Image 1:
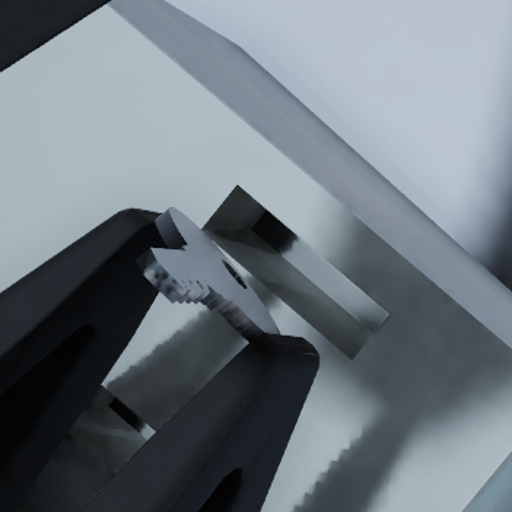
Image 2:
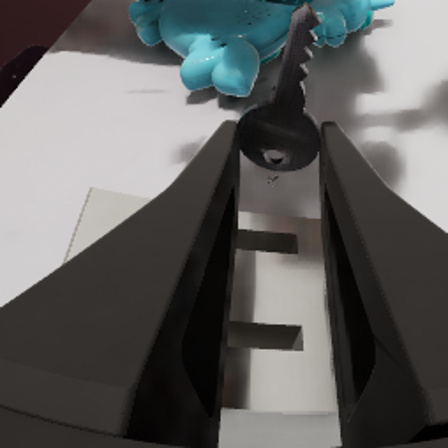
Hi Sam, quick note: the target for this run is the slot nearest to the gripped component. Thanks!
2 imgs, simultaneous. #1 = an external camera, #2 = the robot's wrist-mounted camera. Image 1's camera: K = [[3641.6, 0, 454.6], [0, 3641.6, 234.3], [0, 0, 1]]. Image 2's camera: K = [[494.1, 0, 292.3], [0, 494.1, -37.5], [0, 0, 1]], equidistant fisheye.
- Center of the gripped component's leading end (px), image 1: [235, 281]
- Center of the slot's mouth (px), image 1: [294, 272]
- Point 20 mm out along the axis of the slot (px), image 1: [254, 274]
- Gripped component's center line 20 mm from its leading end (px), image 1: [198, 277]
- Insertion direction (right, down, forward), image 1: [0.19, -0.01, 0.98]
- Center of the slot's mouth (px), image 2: [252, 240]
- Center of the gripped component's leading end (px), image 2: [271, 167]
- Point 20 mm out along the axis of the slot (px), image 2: [263, 194]
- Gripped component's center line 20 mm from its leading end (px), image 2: [286, 99]
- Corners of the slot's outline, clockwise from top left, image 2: [208, 224], [296, 234], [298, 254], [206, 245]
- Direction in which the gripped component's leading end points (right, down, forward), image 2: [-0.19, 0.94, 0.29]
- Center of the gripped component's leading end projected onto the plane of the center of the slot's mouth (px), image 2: [254, 241]
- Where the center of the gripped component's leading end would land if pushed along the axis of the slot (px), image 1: [296, 276]
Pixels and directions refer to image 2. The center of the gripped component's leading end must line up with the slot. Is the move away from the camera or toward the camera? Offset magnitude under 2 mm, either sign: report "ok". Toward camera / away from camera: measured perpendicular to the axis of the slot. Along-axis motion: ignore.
ok
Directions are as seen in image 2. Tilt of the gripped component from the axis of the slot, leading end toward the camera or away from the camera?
Toward
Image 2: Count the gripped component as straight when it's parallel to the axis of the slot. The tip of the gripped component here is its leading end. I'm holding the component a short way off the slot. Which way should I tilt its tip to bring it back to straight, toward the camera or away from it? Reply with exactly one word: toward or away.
away
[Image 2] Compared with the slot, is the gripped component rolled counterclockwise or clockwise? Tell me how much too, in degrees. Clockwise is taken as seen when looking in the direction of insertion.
11° clockwise
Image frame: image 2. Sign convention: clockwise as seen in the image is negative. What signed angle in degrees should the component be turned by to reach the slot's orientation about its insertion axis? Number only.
11
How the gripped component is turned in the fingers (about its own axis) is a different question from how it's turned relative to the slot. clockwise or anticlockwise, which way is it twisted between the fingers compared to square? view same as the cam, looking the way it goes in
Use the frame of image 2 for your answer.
clockwise
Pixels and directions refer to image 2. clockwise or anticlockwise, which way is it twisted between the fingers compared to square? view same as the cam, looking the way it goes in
clockwise
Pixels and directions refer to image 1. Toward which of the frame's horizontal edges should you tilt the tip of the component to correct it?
Toward the top edge
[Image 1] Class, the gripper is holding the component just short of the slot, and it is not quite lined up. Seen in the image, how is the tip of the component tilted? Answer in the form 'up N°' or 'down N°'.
down 2°
